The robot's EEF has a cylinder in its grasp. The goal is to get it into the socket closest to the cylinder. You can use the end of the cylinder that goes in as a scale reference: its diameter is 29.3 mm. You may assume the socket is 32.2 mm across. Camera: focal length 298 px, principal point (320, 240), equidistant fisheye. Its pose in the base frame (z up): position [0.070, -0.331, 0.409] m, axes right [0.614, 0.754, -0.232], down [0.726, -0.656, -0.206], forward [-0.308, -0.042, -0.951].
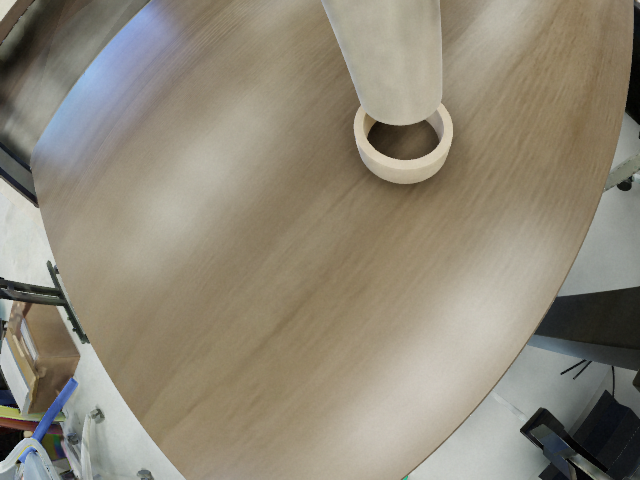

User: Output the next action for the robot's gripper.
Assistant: Tilt the cylinder's back end 5 degrees right, pivoting on its bottom. Shift the cylinder 0.12 cm right and 0.13 cm closer to the camera. Then push it straight in.
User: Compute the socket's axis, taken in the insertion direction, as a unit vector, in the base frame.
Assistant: [0.00, 0.00, -1.00]
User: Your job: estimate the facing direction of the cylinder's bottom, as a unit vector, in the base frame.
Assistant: [0.09, 0.04, -1.00]
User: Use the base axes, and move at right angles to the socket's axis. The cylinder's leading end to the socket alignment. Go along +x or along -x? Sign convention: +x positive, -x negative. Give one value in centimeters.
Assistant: 0.18
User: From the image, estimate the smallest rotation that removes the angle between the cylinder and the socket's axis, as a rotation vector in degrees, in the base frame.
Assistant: [-2, 5, 0]
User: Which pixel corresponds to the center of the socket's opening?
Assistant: (403, 124)
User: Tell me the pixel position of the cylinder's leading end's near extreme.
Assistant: (400, 126)
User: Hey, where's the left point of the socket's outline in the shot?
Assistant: (362, 122)
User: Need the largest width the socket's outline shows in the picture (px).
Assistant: 80
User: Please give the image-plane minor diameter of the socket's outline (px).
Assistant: 66
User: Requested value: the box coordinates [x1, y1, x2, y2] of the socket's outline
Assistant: [363, 93, 443, 159]
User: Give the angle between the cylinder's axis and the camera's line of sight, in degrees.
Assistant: 42
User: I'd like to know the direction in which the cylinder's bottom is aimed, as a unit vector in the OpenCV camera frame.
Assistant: [0.31, 0.24, 0.92]
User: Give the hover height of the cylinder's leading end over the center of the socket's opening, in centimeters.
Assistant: 1.77
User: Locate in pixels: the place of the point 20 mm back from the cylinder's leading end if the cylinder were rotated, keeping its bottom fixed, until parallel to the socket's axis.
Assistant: (399, 52)
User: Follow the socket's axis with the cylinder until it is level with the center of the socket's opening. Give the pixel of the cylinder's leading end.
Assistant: (400, 121)
